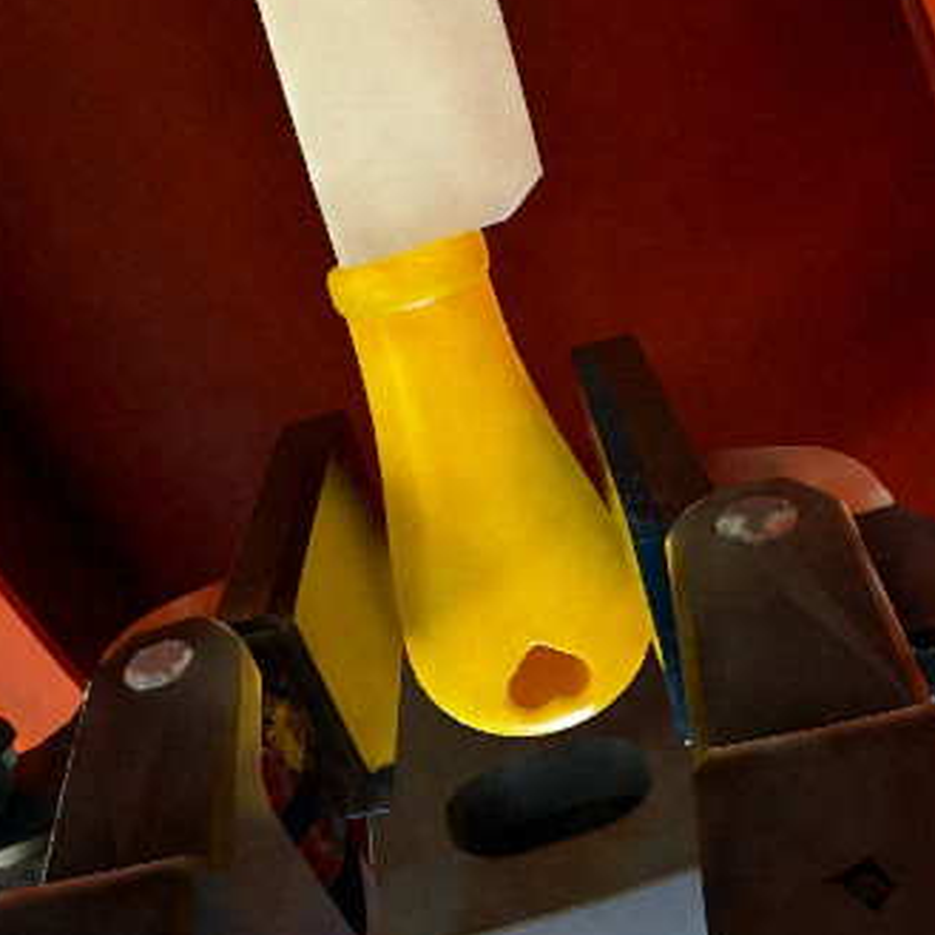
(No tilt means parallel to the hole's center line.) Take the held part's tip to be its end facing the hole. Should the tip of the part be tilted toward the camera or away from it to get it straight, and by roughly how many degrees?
Away from the camera, 2°
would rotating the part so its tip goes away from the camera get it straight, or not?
yes
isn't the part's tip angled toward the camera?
yes
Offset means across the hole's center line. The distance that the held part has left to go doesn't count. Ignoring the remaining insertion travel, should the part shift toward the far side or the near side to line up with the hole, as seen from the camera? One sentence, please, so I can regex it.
It should shift toward the far side.
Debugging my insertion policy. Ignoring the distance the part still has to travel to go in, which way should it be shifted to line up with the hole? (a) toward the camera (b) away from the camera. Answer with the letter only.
b
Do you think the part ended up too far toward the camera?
Yes
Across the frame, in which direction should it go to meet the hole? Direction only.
left
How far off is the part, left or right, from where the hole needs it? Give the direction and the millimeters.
4.8 mm right
